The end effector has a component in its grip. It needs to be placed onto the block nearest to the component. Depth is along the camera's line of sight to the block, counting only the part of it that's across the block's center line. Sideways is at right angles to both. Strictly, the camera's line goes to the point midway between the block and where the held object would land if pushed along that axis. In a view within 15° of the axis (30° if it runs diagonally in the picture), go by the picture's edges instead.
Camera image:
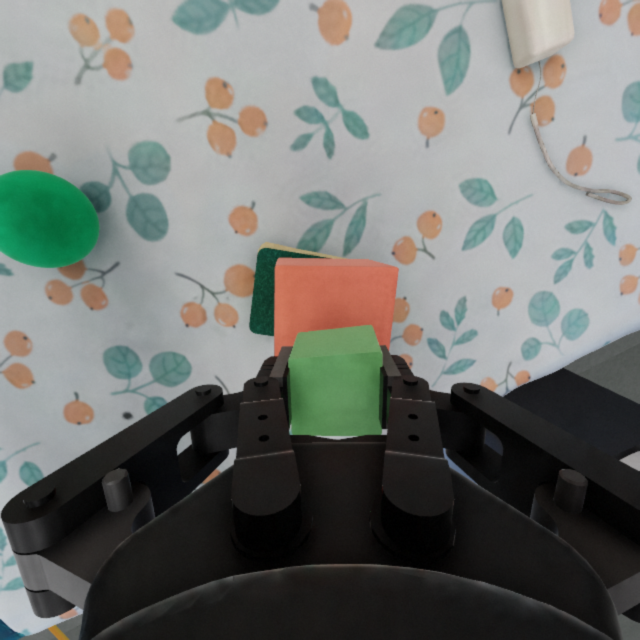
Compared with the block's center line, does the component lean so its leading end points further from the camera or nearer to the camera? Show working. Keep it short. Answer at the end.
Leading end at (335, 360)
30 mm back along its center line: (336, 386)
If it were straight, that would be at (345, 386)
The difference has a component of 4.1 px nearer to the camera
At about 2.15 px/mm, that's 4.1 / 2.15 = 1.9 mm
Its tail end leans asin(1.9 / 30) = 4° that way, so its leading end points further from the camera
=> Further
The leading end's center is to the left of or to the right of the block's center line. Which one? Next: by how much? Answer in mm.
Left, 7.4 mm
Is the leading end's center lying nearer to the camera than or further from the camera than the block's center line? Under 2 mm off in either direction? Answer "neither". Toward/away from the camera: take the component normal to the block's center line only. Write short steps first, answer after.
Leading end at (335, 360), block at (335, 328)
Gap along the axis ≈ 25.0 mm
Pushed straight on, it lands at (328, 345)
Its miss has a component of 13.0 px further from the camera
Scale that way ≈ 1.64 px/mm
Offset = 13.0 / 1.64 = 7.9 mm
=> Further
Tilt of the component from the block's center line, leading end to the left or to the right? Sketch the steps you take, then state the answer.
Leading end at (335, 360)
30 mm back along its center line: (336, 386)
If it were straight, that would be at (345, 386)
The difference has a component of 7.7 px to the left
At about 2.37 px/mm, that's 7.7 / 2.37 = 3.2 mm
Its tail end leans asin(3.2 / 30) = 6° that way, so its leading end points to the right
=> Right
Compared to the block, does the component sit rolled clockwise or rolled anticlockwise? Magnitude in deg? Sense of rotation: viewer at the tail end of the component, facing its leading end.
Anticlockwise, 3°
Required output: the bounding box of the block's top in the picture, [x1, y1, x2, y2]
[273, 263, 399, 386]
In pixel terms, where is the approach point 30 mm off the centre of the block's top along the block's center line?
(343, 344)
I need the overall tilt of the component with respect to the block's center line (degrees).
7°
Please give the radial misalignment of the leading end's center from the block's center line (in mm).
10.9 mm
